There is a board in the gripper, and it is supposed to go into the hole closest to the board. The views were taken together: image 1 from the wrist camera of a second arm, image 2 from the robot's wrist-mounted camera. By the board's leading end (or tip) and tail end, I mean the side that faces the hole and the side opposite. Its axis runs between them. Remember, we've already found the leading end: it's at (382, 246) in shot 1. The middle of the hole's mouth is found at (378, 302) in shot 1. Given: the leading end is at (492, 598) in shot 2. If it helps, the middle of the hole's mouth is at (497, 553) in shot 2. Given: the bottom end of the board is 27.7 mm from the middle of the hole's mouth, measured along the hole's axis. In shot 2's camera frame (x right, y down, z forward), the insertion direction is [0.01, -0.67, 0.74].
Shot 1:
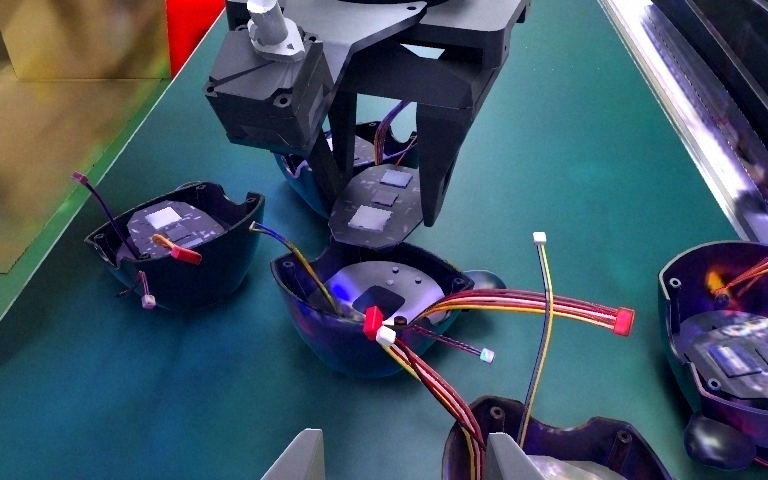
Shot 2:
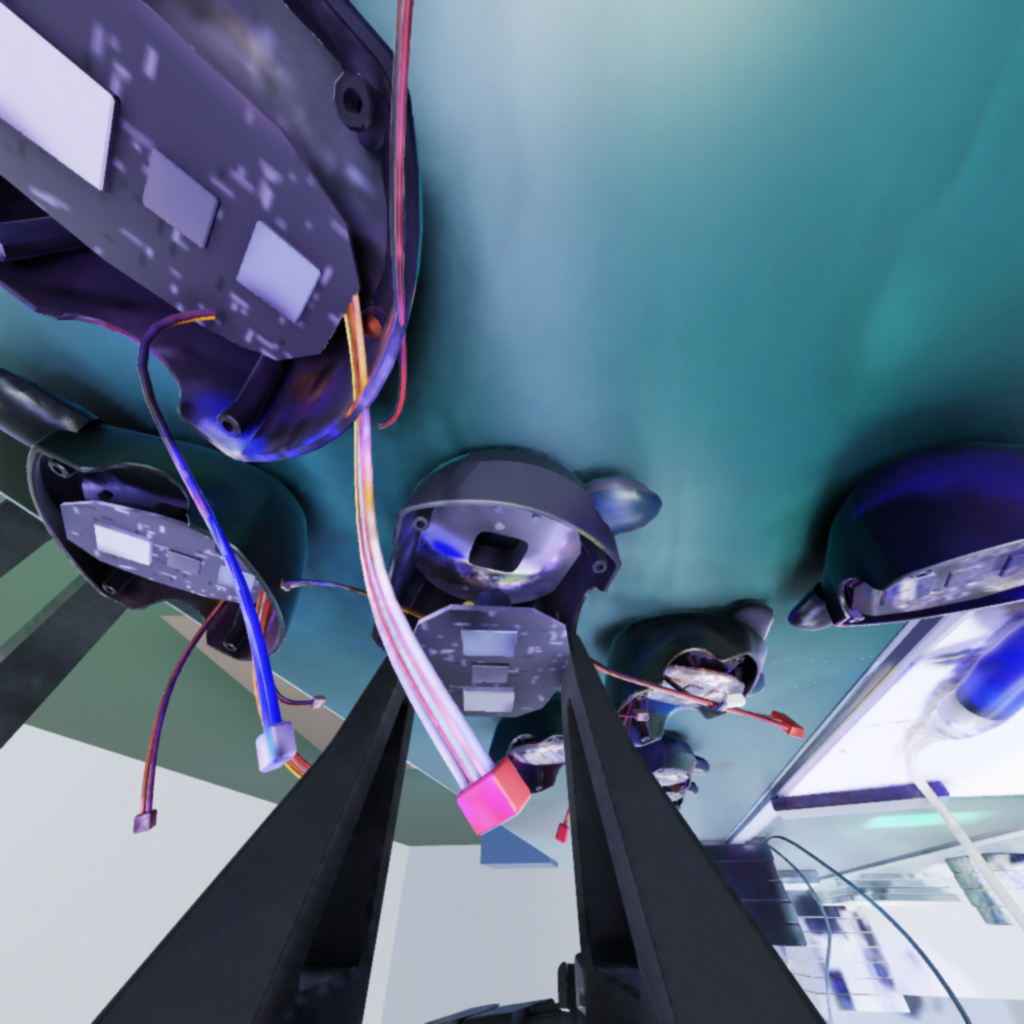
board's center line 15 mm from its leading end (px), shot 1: (382, 220)
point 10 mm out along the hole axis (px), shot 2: (496, 573)
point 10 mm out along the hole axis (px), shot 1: (378, 287)
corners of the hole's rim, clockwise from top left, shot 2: (479, 529), (531, 542), (514, 574), (465, 563)
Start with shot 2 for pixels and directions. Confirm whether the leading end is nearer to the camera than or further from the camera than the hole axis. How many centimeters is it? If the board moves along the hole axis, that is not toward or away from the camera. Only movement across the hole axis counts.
0.90 cm nearer
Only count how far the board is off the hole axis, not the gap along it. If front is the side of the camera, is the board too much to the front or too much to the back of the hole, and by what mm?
Too much to the front, 9.0 mm.
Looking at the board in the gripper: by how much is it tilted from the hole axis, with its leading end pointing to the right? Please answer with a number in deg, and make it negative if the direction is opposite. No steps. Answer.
-1
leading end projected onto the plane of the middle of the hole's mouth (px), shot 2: (496, 537)
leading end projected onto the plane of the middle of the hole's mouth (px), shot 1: (383, 291)
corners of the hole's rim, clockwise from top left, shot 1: (348, 306), (374, 283), (408, 299), (383, 324)
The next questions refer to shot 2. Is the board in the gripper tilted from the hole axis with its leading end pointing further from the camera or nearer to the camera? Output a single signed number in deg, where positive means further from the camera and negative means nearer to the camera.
0
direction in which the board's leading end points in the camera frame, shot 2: [0.00, -0.68, 0.74]
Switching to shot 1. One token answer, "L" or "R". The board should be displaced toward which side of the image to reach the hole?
L
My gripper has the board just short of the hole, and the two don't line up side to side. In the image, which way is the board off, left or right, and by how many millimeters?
Right, 2.6 mm
